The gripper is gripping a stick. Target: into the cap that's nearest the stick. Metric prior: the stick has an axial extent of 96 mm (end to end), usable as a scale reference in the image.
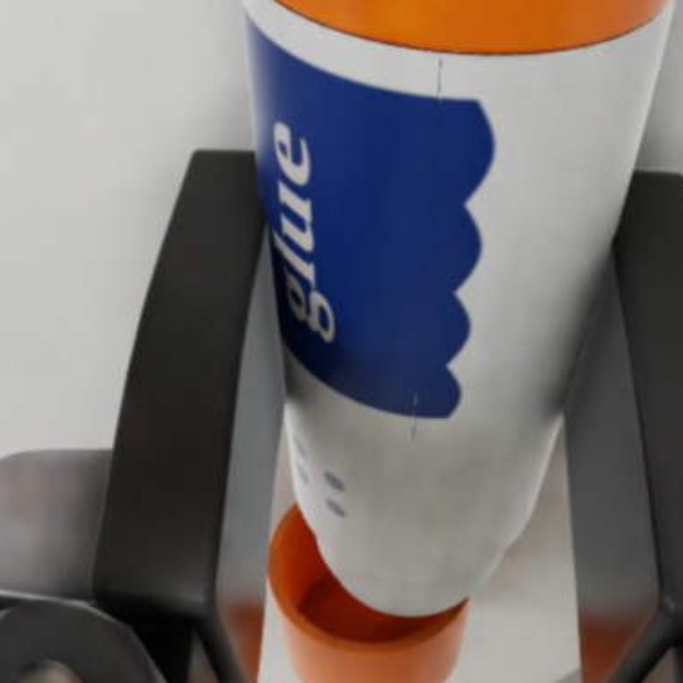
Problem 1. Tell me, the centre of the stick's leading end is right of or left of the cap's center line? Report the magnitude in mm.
right, 4.9 mm
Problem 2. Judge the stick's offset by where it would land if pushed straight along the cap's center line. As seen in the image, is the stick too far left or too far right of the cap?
Too far right
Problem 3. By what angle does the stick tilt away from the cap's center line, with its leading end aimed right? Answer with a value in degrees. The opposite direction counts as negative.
-1
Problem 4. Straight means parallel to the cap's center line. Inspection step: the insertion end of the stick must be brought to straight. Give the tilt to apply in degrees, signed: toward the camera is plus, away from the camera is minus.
4°
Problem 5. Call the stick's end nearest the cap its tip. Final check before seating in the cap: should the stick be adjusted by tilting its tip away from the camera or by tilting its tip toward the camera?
It should be adjusted by tilting its tip 4° toward the camera.
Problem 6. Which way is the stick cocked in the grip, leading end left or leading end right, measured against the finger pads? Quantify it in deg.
0°
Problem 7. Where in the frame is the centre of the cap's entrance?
[371, 558]
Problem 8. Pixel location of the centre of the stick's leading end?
[410, 539]
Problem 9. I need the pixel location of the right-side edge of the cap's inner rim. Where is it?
[465, 559]
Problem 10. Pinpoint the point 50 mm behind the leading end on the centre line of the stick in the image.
[434, 264]
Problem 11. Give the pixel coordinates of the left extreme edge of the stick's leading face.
[326, 537]
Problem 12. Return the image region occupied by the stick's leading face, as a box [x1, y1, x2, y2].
[326, 468, 493, 616]
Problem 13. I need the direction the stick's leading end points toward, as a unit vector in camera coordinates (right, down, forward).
[-0.03, 0.65, 0.76]
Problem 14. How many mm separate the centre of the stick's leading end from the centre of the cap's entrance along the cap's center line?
4.6 mm
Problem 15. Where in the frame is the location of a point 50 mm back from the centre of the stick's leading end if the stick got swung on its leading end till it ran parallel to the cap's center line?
[424, 235]
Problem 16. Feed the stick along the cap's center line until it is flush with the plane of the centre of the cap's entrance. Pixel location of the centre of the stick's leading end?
[409, 557]
